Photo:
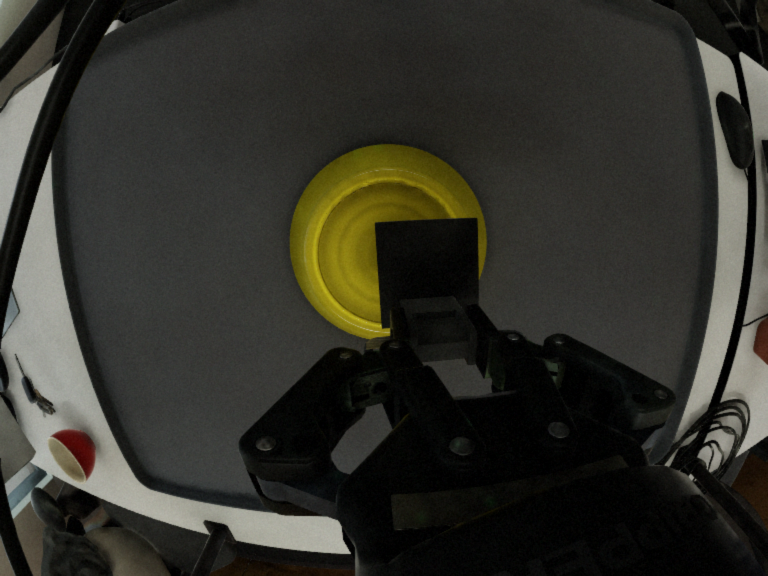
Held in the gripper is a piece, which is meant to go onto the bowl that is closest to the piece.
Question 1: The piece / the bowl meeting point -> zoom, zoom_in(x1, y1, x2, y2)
zoom_in(220, 100, 650, 530)
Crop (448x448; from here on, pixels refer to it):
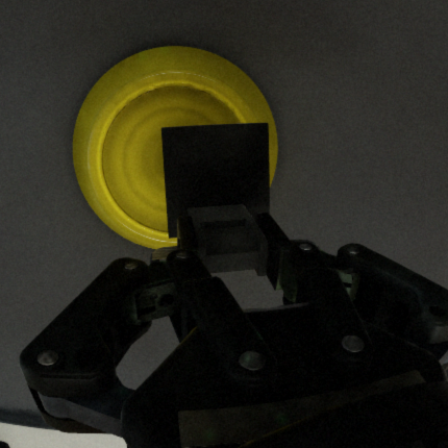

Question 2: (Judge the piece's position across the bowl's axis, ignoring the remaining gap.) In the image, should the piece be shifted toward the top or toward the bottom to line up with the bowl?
Toward the top

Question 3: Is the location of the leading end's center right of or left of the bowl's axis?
Right

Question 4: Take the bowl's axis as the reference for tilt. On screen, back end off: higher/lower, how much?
Lower, 4°

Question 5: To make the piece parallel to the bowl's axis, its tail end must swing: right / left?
Left

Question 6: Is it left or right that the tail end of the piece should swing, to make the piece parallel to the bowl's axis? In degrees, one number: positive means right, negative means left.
-2

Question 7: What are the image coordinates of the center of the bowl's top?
[176, 161]

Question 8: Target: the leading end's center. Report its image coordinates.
[216, 178]

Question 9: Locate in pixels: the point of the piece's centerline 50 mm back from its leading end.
[235, 210]

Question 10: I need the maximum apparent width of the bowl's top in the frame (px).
177 px

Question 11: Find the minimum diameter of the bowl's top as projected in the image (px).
174 px

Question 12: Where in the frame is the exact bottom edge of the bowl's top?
[175, 246]

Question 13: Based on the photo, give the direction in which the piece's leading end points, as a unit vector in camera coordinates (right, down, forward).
[-0.03, -0.31, 0.95]

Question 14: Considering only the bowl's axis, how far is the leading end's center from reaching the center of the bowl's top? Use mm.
Unclear when looking along the axis: probably 36 to 61 mm. A look from the side would settle it.

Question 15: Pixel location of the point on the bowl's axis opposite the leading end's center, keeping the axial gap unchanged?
[176, 171]

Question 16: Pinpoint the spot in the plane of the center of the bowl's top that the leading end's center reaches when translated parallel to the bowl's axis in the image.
[209, 167]
